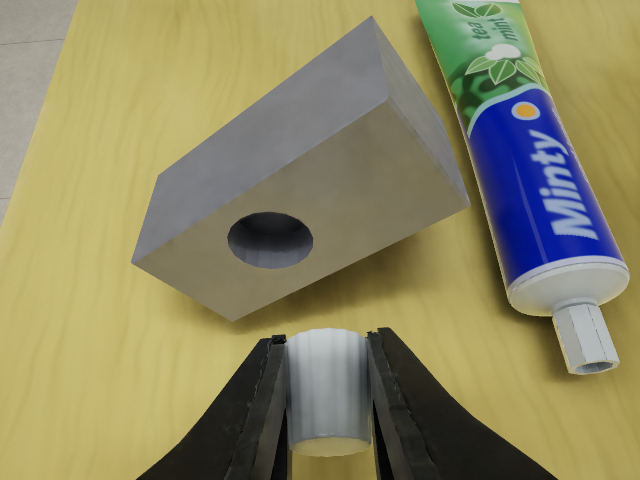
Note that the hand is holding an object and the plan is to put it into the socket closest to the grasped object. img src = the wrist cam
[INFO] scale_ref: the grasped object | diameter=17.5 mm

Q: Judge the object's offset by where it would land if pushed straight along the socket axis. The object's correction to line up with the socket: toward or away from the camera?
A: Away
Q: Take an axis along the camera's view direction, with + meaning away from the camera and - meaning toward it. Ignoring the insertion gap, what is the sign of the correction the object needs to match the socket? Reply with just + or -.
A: +
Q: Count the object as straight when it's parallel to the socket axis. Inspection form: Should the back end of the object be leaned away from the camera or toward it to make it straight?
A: The back end should be leaned 5.3° toward the camera.
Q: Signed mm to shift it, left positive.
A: 12.4 mm
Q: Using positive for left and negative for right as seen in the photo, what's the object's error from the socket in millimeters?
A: -12.4 mm
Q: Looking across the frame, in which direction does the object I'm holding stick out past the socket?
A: To the right.
